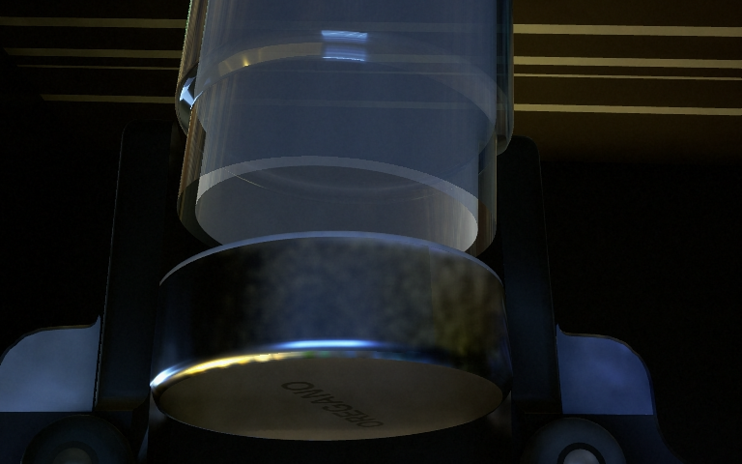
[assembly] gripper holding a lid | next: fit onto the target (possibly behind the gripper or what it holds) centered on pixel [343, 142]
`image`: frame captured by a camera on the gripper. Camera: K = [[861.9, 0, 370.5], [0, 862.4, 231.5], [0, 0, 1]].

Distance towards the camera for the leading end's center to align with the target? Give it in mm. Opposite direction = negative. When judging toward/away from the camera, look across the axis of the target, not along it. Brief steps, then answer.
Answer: Leading end at (331, 301), target at (343, 142)
Gap along the axis ≈ 18.9 mm
Pushed straight on, it lands at (341, 170)
Its miss has a component of 27.7 px further from the camera
Scale that way ≈ 3.39 px/mm
Offset = 27.7 / 3.39 = 8.2 mm
So: +8.2

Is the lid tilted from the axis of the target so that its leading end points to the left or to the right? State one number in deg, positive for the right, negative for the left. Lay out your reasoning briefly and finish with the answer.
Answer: Leading end at (331, 301)
10 mm back along its center line: (332, 377)
If it were straight, that would be at (326, 377)
The difference has a component of 6.2 px to the right
At about 8.0 px/mm, that's 6.2 / 8.0 = 0.8 mm
Its rear end leans asin(0.8 / 10) = 5° that way, so its leading end points to the left
So: -5
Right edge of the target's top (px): (505, 155)
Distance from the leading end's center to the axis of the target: 8.2 mm
